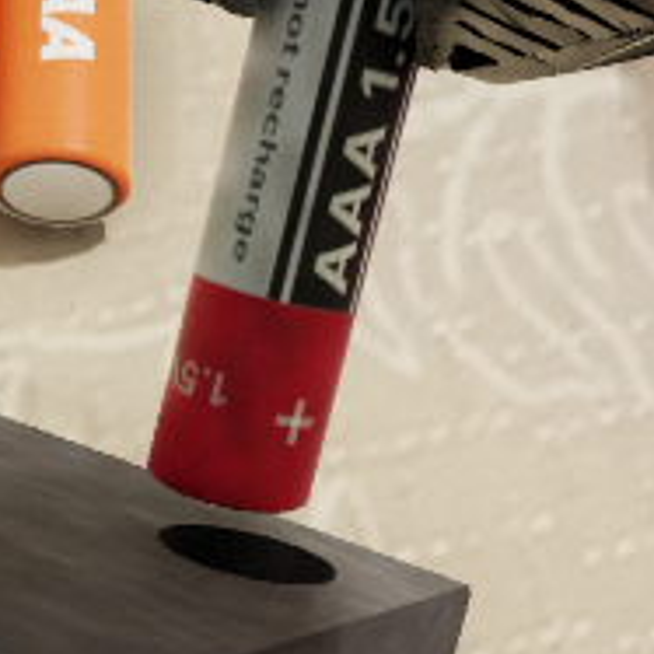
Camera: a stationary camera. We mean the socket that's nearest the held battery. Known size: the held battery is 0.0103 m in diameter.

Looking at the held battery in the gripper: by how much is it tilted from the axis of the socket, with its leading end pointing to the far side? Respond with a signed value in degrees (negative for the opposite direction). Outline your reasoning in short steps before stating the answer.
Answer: If it were straight, the held battery would be seen about 77° from end-on
It's seen about 76° from end-on
Its tail end leans 77 - 76 = 1° to the near side, so its leading end points to the far side
Answer: 1
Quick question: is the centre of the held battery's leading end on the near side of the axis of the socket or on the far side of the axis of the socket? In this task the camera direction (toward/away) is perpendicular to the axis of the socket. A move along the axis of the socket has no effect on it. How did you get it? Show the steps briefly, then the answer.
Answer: Leading end at (222, 506), socket at (247, 553)
Gap along the axis ≈ 3.7 mm
Pushed straight in, it lands at (208, 561)
Its miss has a component of 16.4 px to the near side
Scale that way ≈ 3.95 px/mm
Offset = 16.4 / 3.95 = 4.2 mm
Answer: near side
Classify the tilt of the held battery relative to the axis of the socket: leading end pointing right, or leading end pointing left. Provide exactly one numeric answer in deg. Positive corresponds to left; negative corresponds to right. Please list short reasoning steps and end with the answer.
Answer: Leading end at (222, 506)
30 mm back along its center line: (338, 36)
If it were straight, that would be at (339, 37)
The difference has a component of 1.4 px left
At about 16.79 px/mm, that's 1.4 / 16.79 = 0.1 mm
Its tail end leans asin(0.1 / 30) = 0° that way
Answer: 0
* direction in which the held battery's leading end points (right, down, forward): [-0.26, 0.95, 0.15]
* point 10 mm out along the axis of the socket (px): (284, 407)
